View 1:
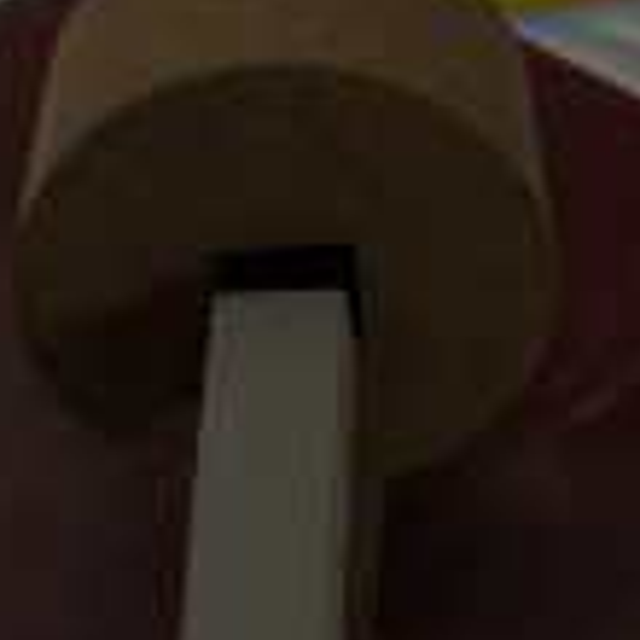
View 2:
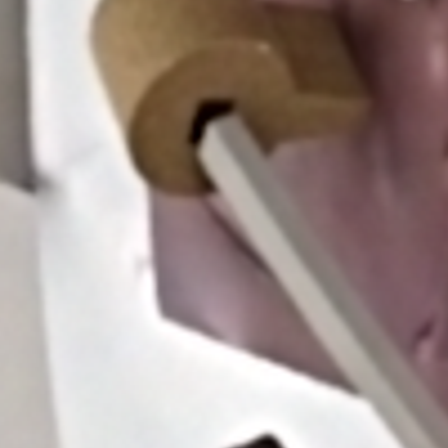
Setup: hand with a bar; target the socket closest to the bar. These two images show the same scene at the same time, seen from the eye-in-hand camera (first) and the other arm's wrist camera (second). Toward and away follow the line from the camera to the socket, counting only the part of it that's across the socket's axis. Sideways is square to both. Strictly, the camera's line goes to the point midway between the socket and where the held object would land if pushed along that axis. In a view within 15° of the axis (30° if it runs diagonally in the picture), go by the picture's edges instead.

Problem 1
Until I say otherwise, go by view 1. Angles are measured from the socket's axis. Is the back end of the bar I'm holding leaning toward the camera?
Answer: No.
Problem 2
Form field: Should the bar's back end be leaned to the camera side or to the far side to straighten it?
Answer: The back end should be leaned 14.5° to the camera side.
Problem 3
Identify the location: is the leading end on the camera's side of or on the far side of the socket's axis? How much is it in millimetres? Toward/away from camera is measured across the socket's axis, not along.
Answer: 0.2 mm to the camera's side
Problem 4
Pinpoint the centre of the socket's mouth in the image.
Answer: (284, 296)
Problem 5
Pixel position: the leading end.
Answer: (285, 322)
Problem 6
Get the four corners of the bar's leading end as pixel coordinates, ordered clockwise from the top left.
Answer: (212, 292), (346, 286), (356, 351), (228, 356)
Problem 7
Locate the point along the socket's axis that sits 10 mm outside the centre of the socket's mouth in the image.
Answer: (283, 348)
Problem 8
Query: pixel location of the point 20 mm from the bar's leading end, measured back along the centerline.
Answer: (275, 465)
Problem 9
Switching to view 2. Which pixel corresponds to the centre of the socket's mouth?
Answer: (211, 121)
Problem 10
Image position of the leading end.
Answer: (217, 133)
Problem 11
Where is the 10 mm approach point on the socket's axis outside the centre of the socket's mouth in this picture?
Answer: (222, 146)
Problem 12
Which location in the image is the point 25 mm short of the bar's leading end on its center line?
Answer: (258, 198)
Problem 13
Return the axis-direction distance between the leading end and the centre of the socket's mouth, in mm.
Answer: 5.3
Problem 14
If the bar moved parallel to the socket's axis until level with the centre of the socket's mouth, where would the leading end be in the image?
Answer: (211, 120)
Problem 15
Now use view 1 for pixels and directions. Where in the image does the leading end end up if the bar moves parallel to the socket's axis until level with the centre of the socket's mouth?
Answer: (286, 295)
